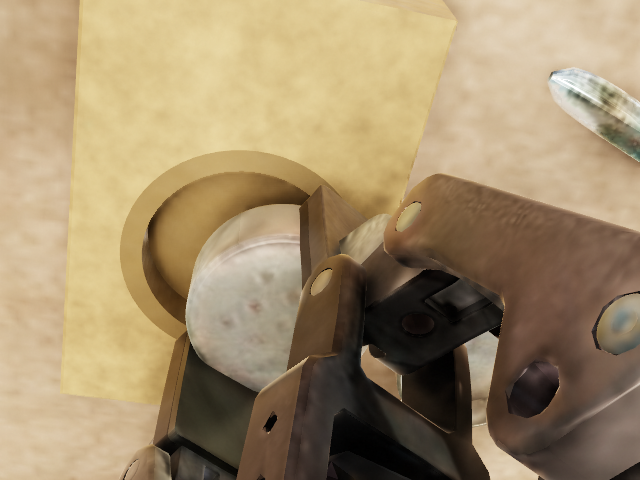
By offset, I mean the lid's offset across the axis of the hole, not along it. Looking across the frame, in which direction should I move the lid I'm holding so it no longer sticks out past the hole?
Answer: To the left.

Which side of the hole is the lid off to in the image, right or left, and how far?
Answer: Right, 9.2 mm

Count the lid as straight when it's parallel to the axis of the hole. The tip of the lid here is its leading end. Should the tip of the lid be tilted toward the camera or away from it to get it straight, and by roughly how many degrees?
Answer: Toward the camera, 3.3°

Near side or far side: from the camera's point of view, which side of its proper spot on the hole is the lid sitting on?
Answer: Far side

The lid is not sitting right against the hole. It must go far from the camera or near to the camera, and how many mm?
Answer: Near to the camera, by 2.4 mm.

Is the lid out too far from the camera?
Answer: Yes
